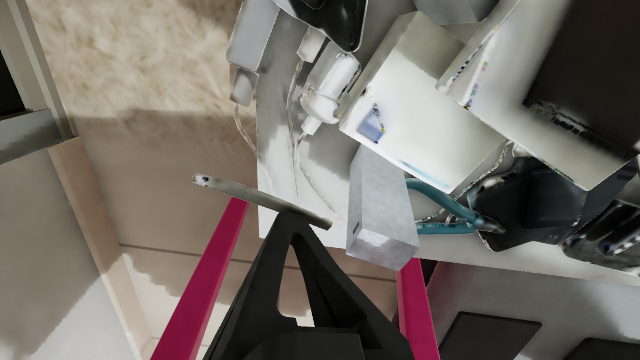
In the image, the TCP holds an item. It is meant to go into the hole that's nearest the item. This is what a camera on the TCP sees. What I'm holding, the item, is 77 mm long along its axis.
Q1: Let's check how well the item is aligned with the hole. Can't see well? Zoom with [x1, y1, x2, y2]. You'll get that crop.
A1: [290, 180, 390, 280]
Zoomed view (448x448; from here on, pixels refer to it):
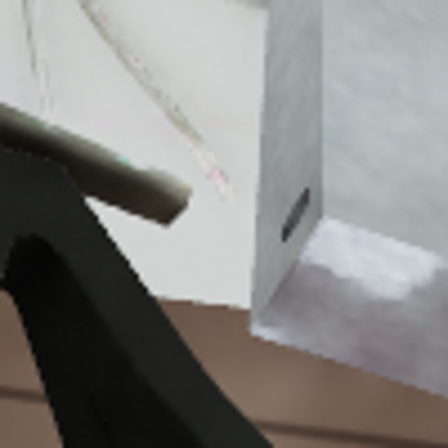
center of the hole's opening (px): (295, 215)
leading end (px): (186, 207)
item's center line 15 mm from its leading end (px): (74, 167)
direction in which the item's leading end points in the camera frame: [0.92, 0.36, 0.17]
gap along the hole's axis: 1.50 cm
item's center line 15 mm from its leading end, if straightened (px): (71, 169)
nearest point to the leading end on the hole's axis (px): (187, 178)
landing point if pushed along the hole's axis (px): (299, 245)

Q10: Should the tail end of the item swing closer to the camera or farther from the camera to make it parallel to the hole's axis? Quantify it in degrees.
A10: 4° farther

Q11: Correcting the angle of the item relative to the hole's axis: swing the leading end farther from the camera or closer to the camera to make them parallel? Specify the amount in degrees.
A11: 4° closer

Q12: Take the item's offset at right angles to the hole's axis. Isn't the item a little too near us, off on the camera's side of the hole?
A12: Yes

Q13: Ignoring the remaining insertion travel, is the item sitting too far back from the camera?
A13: No.

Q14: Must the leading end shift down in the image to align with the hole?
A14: no

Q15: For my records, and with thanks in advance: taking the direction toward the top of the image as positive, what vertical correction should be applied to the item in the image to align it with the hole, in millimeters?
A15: +3.5 mm
